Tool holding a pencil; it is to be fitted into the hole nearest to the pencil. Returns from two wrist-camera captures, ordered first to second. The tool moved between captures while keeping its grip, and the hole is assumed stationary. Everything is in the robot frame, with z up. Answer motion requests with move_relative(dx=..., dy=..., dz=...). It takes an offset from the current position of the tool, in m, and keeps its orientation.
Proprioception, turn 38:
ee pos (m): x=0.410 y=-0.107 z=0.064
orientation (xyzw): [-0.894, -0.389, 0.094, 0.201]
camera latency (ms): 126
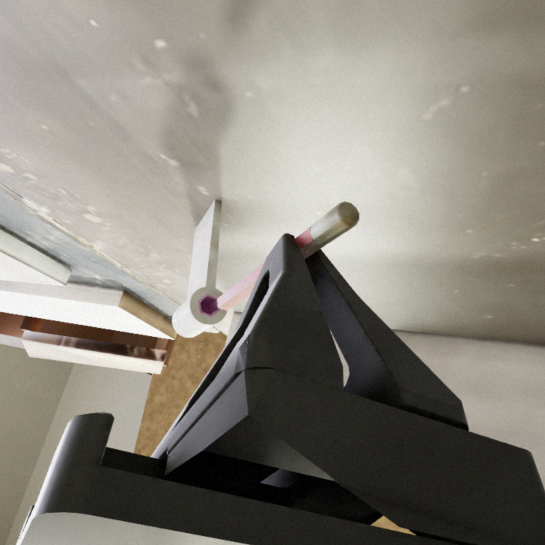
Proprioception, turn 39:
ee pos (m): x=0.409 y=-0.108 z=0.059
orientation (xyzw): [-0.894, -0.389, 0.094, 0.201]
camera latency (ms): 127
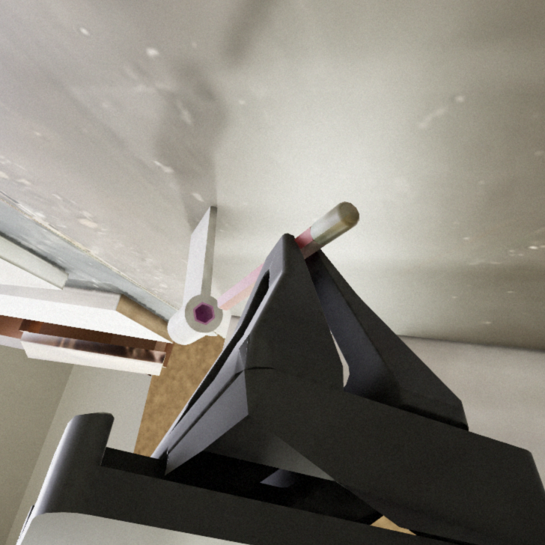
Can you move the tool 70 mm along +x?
move_relative(dx=0.070, dy=0.000, dz=0.000)
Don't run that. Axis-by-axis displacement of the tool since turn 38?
x=-0.001 y=-0.001 z=-0.005
